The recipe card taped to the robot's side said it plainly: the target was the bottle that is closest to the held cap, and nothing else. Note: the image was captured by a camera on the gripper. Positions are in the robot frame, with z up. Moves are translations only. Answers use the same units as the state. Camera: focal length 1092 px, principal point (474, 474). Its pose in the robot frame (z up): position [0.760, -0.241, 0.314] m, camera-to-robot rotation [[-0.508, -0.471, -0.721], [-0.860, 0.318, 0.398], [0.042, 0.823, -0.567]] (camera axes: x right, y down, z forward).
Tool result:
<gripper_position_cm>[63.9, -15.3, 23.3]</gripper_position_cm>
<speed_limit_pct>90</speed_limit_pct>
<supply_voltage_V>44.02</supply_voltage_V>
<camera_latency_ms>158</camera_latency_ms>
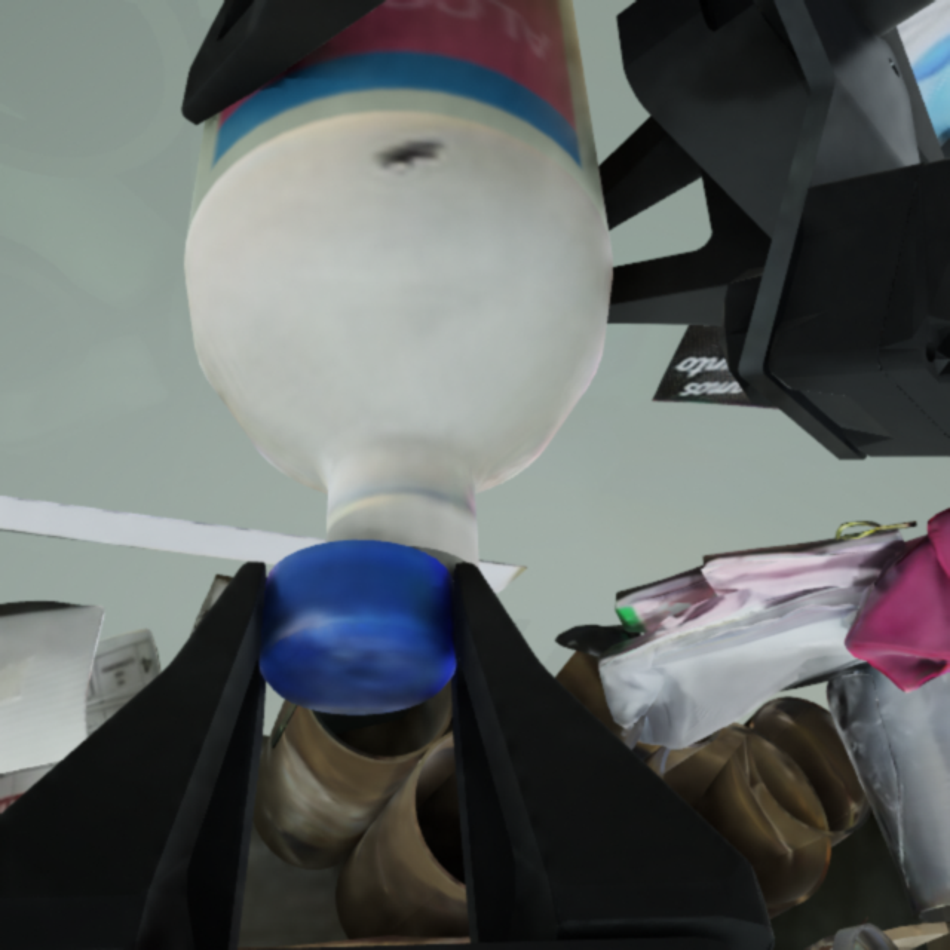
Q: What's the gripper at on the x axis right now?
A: 63.9 cm
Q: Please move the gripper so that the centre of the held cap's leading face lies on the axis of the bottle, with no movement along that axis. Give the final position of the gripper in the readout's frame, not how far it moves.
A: [63.3, -15.6, 23.3]
